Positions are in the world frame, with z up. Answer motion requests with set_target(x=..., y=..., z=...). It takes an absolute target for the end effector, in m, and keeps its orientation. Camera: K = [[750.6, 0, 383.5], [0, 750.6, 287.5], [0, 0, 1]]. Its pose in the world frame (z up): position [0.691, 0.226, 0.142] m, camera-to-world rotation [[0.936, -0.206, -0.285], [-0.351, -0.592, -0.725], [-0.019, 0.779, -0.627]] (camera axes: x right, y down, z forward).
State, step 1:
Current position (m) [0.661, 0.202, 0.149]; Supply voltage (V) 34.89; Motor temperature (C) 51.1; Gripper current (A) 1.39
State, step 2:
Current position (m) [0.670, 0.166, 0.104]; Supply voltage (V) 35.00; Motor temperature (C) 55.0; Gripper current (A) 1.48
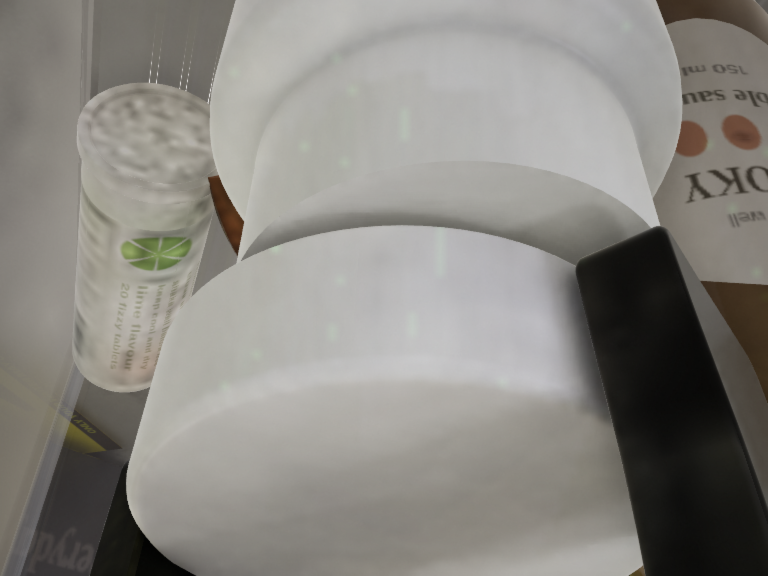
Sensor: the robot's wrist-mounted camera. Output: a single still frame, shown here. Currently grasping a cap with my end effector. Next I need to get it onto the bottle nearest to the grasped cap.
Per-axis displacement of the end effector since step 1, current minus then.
[0.009, -0.036, -0.045]
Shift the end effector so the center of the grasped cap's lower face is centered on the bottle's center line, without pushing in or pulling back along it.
set_target(x=0.676, y=0.171, z=0.104)
